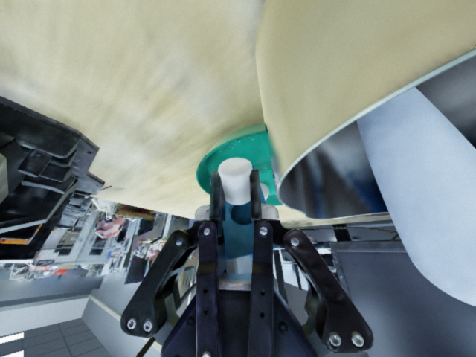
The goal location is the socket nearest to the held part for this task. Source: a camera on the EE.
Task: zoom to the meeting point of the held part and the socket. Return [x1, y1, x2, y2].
[190, 150, 290, 250]
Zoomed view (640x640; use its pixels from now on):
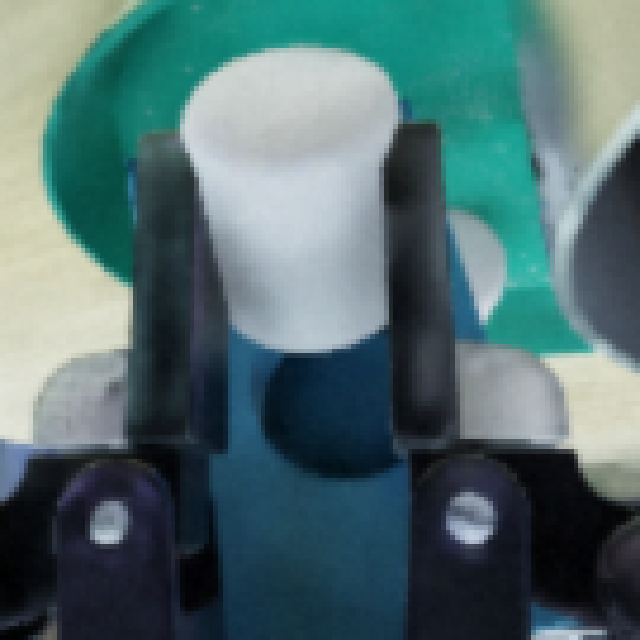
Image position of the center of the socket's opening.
x=345, y=379
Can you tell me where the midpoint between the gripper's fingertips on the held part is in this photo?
x=298, y=152
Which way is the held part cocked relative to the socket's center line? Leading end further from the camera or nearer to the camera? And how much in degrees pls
22 deg nearer
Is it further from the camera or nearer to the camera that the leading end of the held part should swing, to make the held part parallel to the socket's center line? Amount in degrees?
22 deg further
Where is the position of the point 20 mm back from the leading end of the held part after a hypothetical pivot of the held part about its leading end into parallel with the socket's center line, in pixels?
x=305, y=223
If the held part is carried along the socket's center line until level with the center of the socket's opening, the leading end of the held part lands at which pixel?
x=322, y=336
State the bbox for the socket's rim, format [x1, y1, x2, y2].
[250, 289, 440, 479]
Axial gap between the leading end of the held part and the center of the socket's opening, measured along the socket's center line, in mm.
Can't tell exactly at this size: probably 13 to 29 mm. A closer look would settle it.
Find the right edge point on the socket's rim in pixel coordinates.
x=440, y=368
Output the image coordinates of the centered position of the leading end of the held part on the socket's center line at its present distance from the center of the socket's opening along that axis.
x=340, y=331
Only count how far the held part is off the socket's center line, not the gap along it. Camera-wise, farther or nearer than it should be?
Farther
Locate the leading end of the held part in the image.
x=314, y=283
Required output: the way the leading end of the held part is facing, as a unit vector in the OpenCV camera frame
[0.10, 0.76, 0.64]
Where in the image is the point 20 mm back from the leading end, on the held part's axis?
x=299, y=176
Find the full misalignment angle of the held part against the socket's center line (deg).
22
